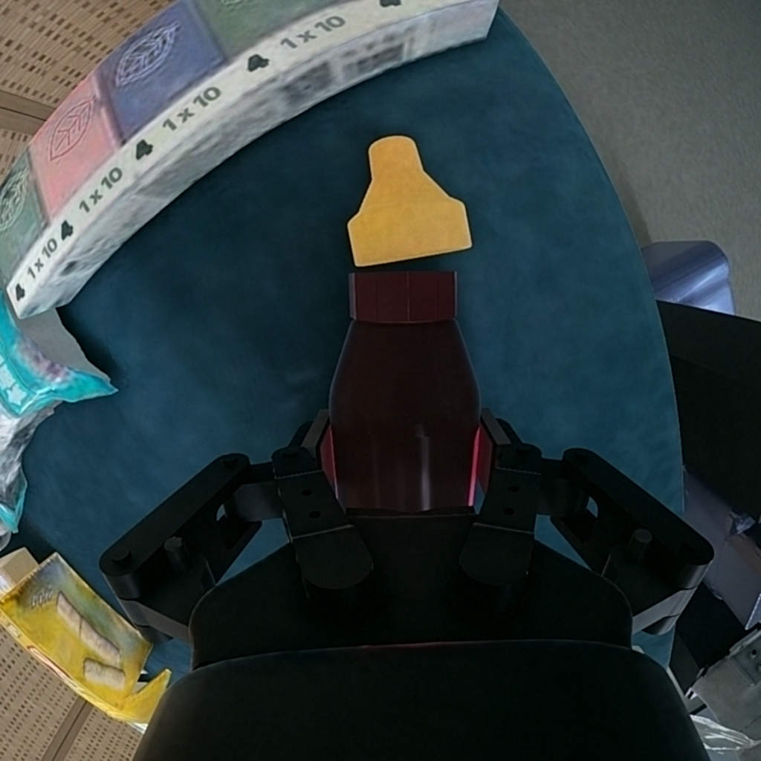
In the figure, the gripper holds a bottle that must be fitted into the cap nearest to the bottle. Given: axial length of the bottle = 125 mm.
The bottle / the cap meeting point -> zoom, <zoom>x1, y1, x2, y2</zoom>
<zoom>180, 150, 540, 510</zoom>
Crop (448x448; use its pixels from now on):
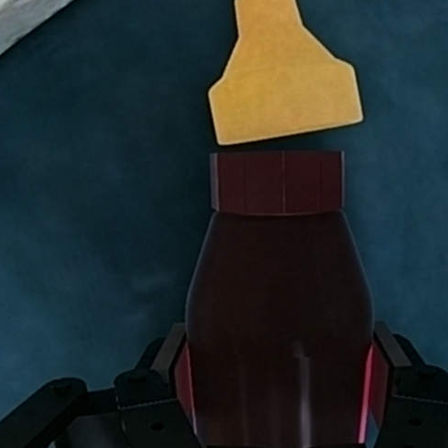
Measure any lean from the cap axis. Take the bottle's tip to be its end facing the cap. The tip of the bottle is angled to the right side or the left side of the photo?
It is angled to the right side.
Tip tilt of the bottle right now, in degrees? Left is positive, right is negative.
-9°
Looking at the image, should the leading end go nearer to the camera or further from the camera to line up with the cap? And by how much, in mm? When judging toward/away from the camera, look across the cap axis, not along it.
Can't tell exactly from this view: probably between 15.0 mm nearer and 15.0 mm further. A closer look or another angle would help.
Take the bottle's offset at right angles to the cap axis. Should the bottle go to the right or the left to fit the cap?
It should go to the right.
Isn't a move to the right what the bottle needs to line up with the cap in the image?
Yes
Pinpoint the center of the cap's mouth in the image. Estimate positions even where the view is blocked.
x=290, y=132
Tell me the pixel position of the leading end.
x=277, y=151
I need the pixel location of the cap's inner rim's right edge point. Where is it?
x=355, y=122
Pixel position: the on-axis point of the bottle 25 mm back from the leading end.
x=278, y=239
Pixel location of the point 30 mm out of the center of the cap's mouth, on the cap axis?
x=307, y=230
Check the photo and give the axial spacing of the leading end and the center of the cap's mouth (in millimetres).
5.0
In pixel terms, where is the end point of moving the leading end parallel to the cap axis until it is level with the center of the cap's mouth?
x=274, y=133
